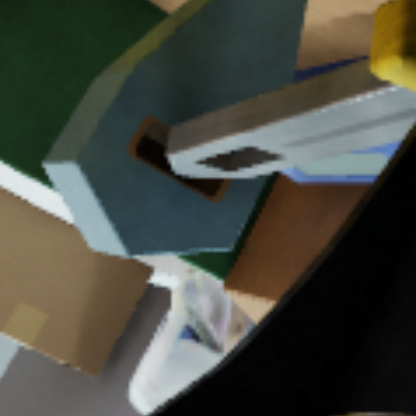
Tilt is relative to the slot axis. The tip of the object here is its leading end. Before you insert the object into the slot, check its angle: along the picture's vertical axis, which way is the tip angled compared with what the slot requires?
Down
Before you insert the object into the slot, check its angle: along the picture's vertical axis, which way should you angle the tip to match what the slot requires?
Up
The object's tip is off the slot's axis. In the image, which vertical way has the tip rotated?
Down
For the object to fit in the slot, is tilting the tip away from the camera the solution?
Yes
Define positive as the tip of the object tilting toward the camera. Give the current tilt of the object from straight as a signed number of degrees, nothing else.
9
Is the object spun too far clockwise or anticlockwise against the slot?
anticlockwise
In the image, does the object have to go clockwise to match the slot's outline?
Yes.
